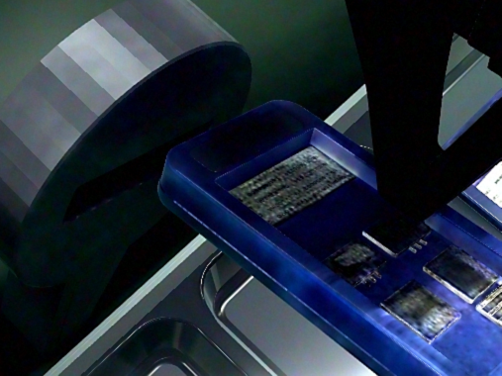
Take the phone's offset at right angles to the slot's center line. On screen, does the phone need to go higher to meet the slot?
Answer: No
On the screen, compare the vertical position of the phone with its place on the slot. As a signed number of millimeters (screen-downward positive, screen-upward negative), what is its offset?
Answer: -21 mm
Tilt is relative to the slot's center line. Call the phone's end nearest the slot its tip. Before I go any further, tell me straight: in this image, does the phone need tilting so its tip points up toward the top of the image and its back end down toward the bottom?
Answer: Yes
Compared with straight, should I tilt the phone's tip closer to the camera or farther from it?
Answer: Closer to the camera.
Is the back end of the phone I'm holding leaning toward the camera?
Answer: Yes.
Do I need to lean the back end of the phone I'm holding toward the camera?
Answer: No.
